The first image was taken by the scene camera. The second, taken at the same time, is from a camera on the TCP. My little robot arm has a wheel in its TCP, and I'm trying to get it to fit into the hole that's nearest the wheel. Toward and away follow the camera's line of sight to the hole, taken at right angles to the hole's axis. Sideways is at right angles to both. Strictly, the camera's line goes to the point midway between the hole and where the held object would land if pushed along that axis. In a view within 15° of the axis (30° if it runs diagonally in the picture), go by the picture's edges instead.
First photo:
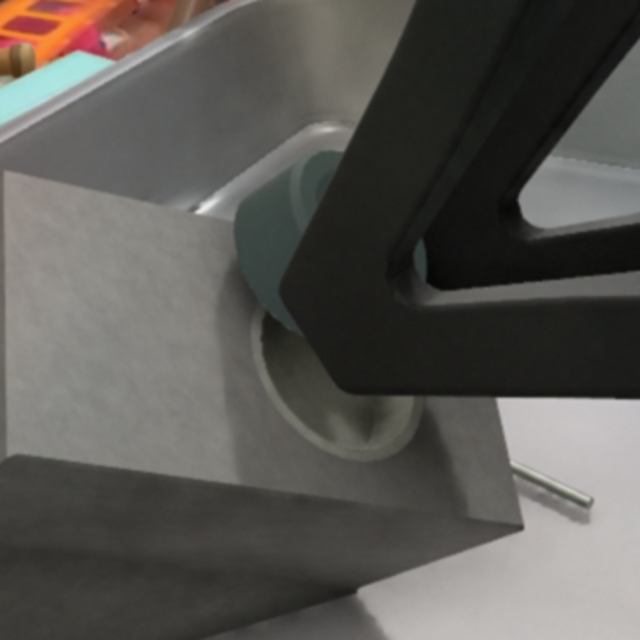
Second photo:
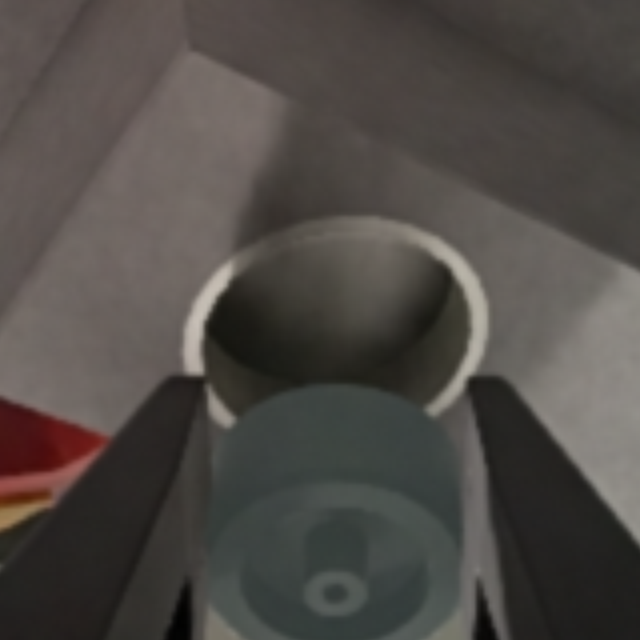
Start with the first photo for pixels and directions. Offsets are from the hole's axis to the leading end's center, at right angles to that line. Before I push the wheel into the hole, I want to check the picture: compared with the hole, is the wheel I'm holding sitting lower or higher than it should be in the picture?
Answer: higher
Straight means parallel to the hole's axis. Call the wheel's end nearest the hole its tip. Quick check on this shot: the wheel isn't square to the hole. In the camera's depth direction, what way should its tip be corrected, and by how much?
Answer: Away from the camera, 8°
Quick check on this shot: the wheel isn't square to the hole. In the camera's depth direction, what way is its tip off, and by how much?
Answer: Toward the camera, 8°
